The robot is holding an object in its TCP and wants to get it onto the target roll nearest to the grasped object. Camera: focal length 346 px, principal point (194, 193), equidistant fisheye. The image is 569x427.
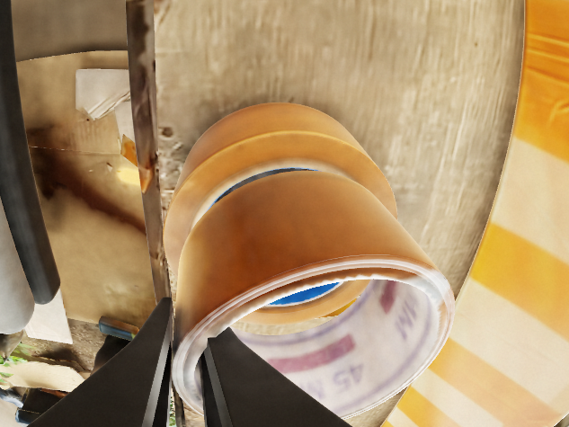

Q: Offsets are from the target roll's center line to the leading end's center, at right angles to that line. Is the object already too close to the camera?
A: Yes

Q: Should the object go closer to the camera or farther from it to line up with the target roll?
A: Farther

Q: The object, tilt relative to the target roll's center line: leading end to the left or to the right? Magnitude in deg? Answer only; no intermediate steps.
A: Left, 4.3°

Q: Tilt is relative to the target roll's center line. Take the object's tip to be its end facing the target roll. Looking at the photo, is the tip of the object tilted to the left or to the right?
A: To the left.

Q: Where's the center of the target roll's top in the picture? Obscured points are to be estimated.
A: (283, 248)

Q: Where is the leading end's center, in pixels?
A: (290, 274)

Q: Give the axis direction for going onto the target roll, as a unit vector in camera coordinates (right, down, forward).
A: [0.11, -0.48, 0.87]

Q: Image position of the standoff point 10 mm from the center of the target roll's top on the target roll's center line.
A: (286, 263)

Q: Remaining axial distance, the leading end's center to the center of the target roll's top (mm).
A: 18 mm

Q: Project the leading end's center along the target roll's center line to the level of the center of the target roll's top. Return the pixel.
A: (285, 245)
